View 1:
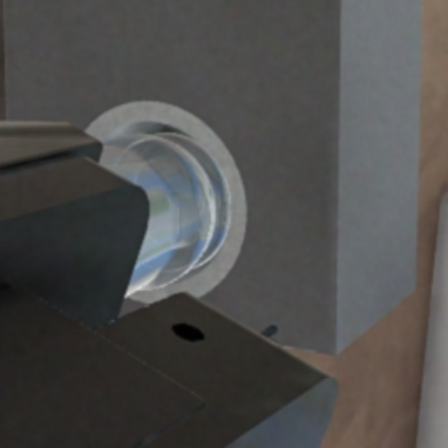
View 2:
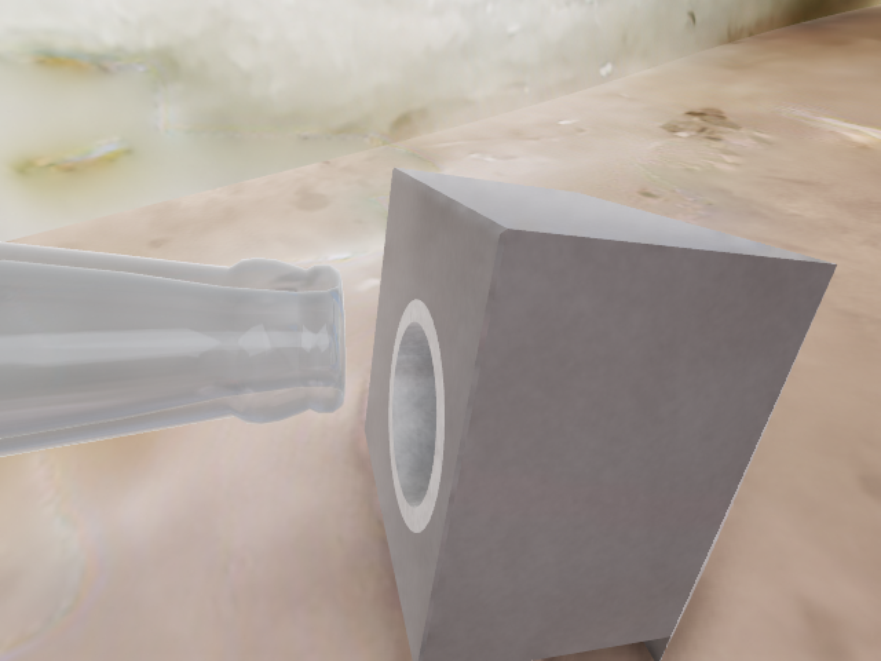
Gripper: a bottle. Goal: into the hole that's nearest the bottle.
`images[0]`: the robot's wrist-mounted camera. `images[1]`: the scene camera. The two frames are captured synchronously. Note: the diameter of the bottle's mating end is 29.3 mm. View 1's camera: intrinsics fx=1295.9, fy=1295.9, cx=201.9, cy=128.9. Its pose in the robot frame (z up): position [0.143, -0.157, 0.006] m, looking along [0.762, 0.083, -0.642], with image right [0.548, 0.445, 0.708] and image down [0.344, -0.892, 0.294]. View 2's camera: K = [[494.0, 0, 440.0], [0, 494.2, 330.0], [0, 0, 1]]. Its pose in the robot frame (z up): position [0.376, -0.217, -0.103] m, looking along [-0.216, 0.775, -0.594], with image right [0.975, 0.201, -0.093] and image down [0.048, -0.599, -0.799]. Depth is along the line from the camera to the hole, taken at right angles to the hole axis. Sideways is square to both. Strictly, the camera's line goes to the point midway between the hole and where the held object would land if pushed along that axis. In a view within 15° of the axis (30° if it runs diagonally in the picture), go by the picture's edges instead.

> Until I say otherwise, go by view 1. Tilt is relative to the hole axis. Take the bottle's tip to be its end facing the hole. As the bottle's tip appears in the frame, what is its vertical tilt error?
Tip tilted down

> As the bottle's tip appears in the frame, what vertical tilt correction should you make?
Tip tilted up

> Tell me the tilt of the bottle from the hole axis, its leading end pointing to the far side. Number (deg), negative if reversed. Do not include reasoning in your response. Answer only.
-4

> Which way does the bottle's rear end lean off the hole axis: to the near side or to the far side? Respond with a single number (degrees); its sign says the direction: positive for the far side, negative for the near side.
4

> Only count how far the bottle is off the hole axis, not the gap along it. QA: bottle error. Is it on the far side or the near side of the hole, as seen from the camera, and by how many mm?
Near side, 13.8 mm
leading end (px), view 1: [176, 200]
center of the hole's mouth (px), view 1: [152, 204]
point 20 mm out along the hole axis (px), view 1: [103, 223]
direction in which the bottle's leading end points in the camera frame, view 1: [0.52, -0.11, 0.85]
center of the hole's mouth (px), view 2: [410, 411]
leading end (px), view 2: [342, 338]
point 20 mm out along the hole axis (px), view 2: [304, 412]
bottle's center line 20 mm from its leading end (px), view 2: [226, 341]
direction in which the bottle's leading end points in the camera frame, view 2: [0.97, -0.03, 0.24]
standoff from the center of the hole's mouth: 13.7 mm
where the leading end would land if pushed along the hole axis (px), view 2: [414, 340]
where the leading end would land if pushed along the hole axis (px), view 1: [207, 187]

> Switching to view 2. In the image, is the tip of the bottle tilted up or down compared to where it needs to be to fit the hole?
up

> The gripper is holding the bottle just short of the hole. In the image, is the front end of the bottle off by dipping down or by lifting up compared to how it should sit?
up

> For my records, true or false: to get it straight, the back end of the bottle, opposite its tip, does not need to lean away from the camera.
True

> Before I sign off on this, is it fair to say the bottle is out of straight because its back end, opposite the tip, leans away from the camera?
Yes
